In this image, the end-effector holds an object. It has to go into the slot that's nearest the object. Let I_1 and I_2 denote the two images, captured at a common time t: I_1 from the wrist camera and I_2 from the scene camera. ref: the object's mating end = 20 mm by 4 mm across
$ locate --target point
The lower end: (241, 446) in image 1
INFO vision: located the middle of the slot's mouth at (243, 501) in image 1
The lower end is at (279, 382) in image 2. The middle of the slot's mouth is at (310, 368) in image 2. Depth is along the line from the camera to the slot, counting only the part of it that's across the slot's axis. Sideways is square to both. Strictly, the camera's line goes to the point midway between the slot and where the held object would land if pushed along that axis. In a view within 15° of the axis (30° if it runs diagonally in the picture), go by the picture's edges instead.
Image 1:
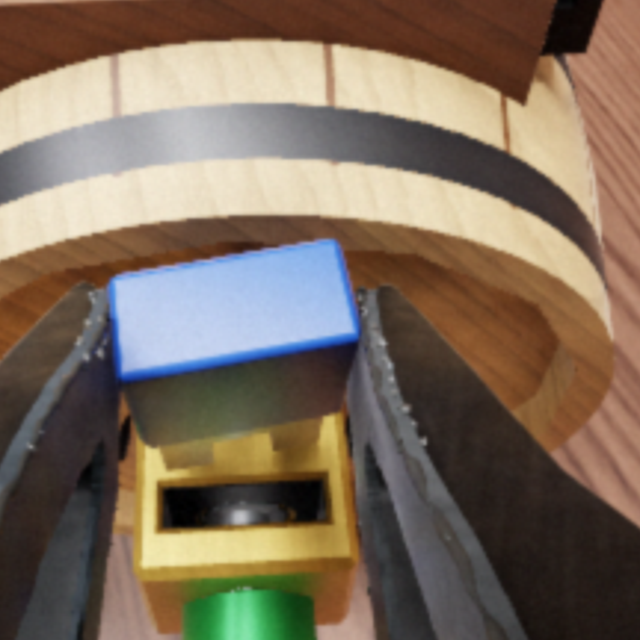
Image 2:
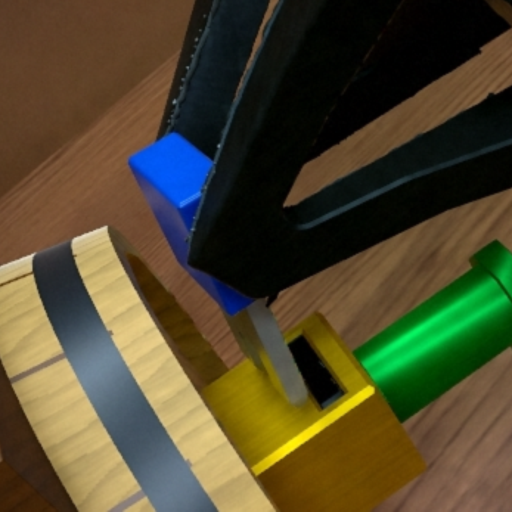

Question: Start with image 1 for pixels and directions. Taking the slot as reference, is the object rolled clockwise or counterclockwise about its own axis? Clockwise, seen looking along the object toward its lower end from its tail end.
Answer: counterclockwise
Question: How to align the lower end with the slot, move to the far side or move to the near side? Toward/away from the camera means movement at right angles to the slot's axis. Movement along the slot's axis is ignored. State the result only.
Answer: near side
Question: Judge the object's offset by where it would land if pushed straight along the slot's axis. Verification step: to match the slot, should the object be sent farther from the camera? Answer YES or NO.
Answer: NO
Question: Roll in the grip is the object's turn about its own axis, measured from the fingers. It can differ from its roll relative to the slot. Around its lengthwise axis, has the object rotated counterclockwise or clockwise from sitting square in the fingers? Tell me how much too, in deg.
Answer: 10° counterclockwise
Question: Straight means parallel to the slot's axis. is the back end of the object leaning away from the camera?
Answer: no
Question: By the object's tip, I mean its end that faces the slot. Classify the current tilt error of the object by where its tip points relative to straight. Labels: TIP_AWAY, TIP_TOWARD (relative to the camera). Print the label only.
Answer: TIP_AWAY
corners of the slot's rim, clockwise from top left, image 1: (160, 483), (324, 474), (329, 520), (159, 530)
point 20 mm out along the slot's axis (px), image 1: (239, 440)
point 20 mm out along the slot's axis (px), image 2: (263, 298)
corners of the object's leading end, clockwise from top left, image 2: (250, 362), (263, 353), (310, 403), (297, 412)
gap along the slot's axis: 1.5 mm
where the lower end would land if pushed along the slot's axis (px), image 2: (283, 386)
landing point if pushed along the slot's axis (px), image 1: (241, 451)
